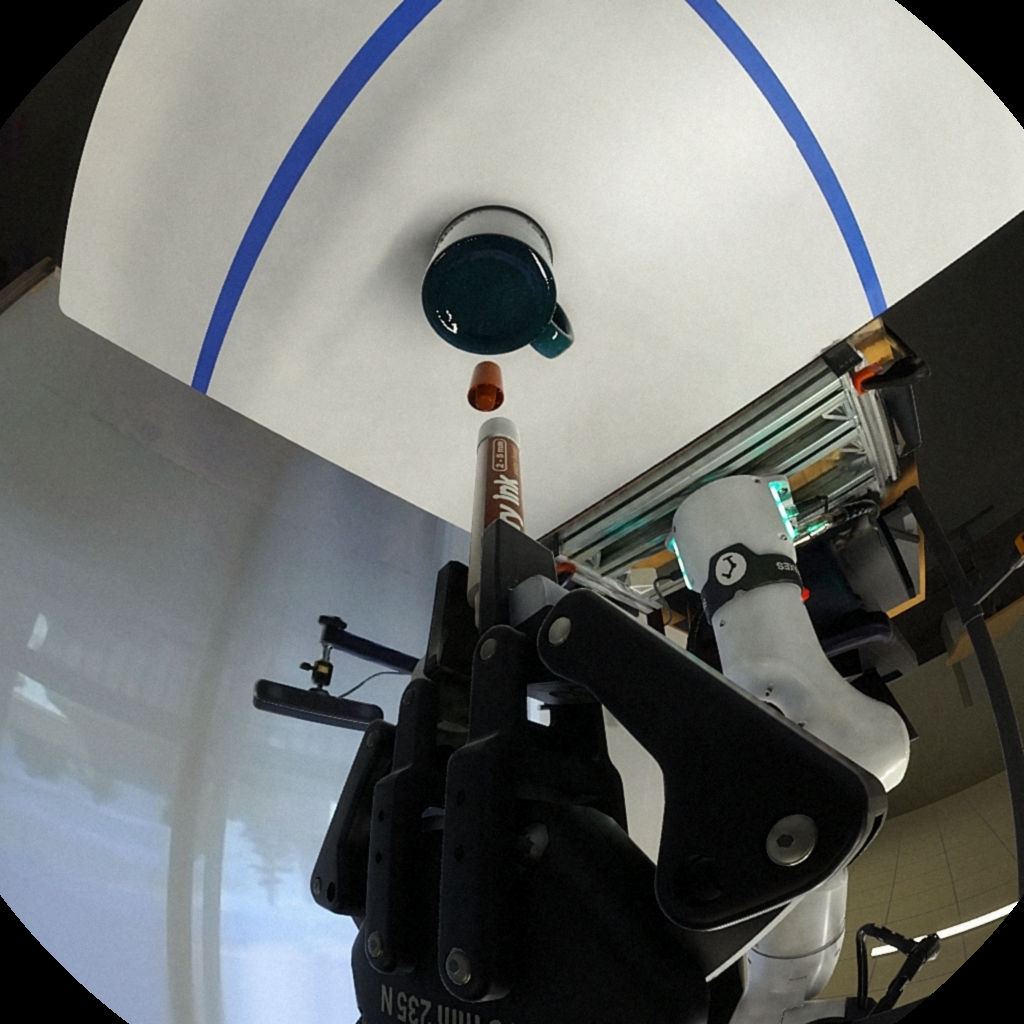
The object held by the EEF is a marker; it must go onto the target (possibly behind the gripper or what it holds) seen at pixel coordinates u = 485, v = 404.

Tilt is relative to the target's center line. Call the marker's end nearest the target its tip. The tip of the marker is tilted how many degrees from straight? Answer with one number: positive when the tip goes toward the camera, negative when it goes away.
-13°
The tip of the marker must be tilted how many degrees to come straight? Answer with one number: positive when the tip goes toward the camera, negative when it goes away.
+13°
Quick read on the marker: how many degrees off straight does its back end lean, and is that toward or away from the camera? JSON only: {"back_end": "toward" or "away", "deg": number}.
{"back_end": "toward", "deg": 13}
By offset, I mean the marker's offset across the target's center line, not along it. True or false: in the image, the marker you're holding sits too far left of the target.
False
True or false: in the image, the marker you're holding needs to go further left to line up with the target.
True
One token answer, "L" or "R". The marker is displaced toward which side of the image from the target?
R
